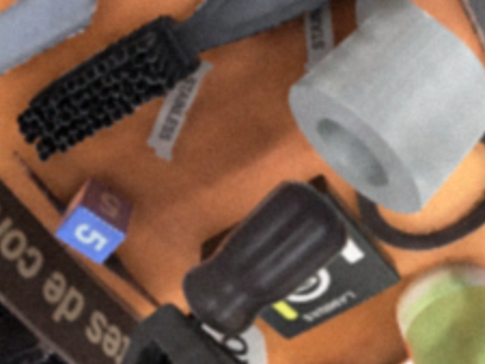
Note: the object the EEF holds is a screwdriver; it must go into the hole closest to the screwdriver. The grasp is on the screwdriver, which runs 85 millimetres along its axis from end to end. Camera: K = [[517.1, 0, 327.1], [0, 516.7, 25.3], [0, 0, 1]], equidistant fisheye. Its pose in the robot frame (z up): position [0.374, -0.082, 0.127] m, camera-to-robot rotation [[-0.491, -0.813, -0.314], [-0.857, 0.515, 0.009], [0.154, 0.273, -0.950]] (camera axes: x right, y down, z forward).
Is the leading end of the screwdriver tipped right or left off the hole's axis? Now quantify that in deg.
1° right
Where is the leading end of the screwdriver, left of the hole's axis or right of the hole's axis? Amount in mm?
4.6 mm right
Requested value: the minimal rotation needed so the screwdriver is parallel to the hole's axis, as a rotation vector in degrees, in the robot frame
[10, 2, -4]
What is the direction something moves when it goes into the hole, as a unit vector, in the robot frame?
[0.00, -0.88, -0.48]
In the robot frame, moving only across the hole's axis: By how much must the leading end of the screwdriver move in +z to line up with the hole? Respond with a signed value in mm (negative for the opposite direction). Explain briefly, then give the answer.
Move right ≈ -4.6 mm, along [-0.82, -0.27, 0.50]
Move away from the camera ≈ -2.6 mm, along [-0.57, 0.39, -0.72]
z: -4.6 × 0.5 + -2.6 × -0.72 = -0.4 mm
Answer: -0.4
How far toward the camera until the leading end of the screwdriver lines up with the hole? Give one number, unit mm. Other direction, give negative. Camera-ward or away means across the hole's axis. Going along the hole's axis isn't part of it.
2.6
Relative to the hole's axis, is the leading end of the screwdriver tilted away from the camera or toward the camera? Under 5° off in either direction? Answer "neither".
Toward
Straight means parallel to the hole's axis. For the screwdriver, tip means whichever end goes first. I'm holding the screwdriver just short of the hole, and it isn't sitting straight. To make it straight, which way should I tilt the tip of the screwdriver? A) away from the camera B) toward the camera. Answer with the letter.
A
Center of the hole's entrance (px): (351, 153)
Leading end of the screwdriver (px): (326, 201)
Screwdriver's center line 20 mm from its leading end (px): (273, 251)
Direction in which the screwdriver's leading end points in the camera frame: [0.72, -0.64, 0.27]
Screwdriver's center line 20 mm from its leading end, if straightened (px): (274, 252)
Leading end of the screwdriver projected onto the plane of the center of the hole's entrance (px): (360, 167)
